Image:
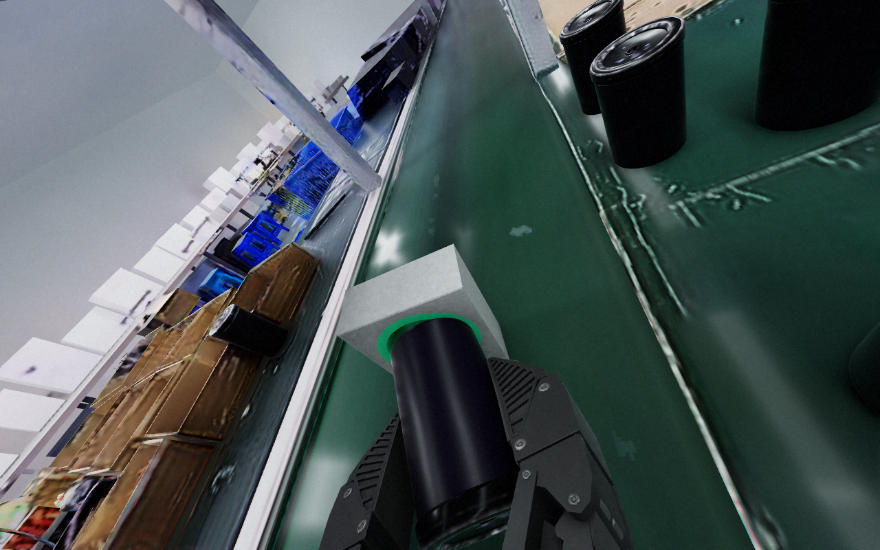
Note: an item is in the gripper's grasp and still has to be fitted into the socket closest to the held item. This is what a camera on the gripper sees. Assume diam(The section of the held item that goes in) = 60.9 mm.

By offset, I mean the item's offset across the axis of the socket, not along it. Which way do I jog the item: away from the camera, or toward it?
away

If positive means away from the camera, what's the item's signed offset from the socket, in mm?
-8.4 mm

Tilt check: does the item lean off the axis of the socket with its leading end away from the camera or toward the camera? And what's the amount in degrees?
5° away

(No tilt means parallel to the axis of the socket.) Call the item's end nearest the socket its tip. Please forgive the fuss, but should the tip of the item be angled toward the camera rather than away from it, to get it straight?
Yes

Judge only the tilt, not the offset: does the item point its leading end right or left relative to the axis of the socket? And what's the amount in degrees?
10° left

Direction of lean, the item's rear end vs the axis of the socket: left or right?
right

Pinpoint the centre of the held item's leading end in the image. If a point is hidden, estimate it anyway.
(433, 347)

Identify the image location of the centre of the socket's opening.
(430, 344)

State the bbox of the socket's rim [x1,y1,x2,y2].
[386, 318, 472, 365]

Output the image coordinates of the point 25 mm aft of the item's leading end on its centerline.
(443, 379)

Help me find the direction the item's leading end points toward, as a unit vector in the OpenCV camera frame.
[-0.27, -0.61, 0.75]

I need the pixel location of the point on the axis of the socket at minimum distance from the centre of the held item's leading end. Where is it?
(430, 353)

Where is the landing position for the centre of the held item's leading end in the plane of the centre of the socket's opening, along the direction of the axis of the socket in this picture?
(432, 338)

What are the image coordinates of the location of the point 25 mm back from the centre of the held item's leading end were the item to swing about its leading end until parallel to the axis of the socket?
(436, 382)
